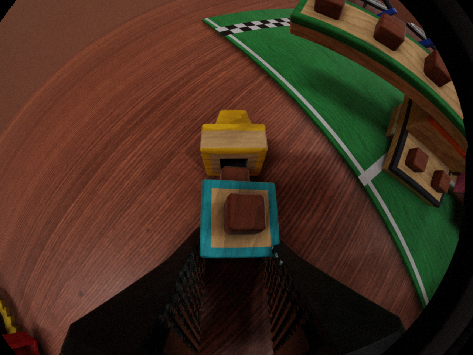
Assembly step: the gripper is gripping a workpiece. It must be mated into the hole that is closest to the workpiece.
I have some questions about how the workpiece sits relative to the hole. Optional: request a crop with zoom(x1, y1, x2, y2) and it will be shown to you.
zoom(160, 130, 300, 270)
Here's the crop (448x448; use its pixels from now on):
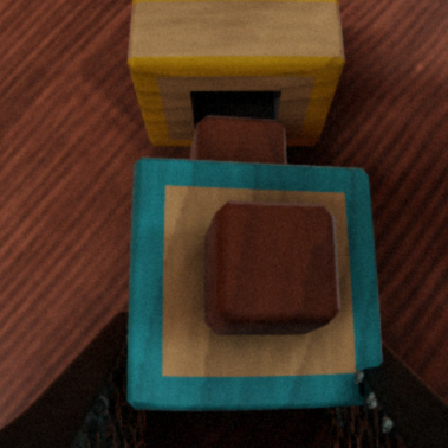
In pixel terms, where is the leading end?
(235, 131)
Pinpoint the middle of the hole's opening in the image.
(235, 111)
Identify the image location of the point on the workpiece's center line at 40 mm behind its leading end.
(239, 390)
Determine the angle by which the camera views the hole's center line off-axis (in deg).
64.0°
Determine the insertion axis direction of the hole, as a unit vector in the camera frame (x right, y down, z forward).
[-0.01, -0.93, 0.38]
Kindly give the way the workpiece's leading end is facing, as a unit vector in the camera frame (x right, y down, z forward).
[-0.02, -0.92, 0.39]
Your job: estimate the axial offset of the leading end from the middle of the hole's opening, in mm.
4.0 mm
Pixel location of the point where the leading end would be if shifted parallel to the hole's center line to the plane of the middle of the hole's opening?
(235, 109)
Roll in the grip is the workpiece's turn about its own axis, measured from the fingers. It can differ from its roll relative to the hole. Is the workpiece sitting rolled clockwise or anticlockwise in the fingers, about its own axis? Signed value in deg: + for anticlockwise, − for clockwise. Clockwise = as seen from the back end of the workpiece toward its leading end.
-9.0
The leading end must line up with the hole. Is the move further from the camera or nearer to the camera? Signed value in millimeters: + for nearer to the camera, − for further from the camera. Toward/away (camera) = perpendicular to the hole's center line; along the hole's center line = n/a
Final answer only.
-0.8
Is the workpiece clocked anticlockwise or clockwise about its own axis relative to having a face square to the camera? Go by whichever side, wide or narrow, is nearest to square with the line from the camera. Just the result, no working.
Clockwise
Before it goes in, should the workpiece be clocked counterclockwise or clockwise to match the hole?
counterclockwise
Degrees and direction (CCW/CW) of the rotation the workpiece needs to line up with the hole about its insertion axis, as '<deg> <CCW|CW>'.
8.7 CCW
